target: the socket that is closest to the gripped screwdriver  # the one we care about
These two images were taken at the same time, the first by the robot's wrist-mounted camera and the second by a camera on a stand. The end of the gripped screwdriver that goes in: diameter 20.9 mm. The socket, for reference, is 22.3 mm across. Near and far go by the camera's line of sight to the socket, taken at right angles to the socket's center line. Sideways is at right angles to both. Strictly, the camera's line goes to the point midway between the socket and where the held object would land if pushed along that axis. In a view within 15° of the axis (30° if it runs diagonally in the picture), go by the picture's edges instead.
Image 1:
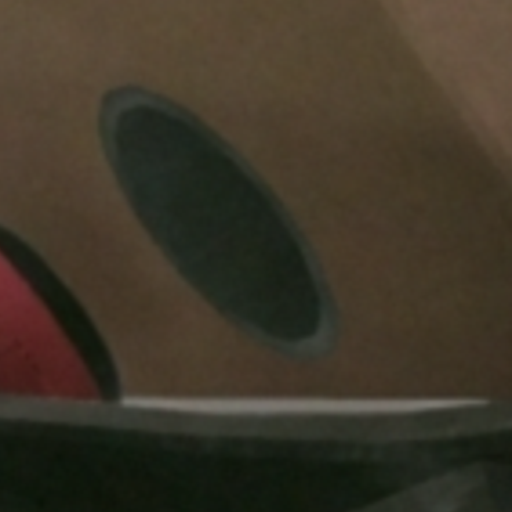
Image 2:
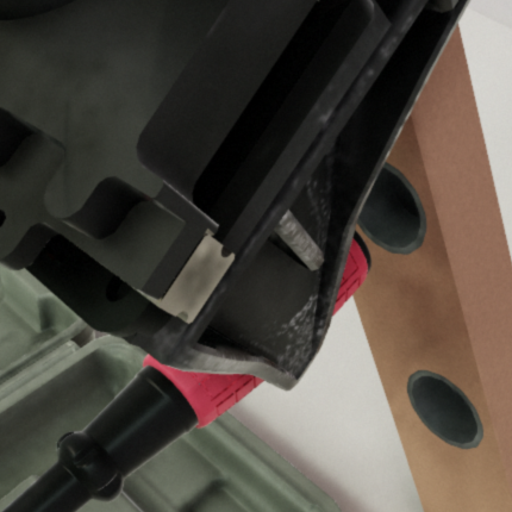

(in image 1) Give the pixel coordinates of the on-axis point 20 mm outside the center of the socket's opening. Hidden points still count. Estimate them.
[21, 379]
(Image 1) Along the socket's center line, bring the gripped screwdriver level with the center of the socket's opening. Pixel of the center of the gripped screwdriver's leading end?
[183, 206]
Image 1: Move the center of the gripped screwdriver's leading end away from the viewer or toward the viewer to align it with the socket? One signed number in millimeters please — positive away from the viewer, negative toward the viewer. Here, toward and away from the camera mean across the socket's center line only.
-2.7
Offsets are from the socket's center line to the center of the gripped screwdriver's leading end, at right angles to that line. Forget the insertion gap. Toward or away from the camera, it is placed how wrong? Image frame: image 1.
Too far away from the camera
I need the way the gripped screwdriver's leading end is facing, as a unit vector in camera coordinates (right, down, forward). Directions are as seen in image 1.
[0.81, -0.55, 0.20]
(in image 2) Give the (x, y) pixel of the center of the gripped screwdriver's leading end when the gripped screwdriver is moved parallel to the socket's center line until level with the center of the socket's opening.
[381, 218]
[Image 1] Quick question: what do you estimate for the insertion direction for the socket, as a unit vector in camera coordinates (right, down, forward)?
[0.78, -0.54, 0.32]
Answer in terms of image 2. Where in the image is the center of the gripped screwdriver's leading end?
[347, 241]
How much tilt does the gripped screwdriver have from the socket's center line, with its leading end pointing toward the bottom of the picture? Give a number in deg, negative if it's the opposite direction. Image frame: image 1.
2
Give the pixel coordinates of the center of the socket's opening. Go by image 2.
[383, 207]
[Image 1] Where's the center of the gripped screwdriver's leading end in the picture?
[66, 299]
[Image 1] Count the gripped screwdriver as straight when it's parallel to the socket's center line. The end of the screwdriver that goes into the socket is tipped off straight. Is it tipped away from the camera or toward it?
toward
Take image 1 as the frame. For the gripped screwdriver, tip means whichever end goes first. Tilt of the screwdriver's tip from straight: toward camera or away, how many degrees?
Toward, 7°
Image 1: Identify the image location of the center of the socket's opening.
[214, 223]
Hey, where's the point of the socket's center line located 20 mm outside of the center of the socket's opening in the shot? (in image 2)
[325, 246]
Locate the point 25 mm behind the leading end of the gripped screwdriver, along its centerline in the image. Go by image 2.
[274, 305]
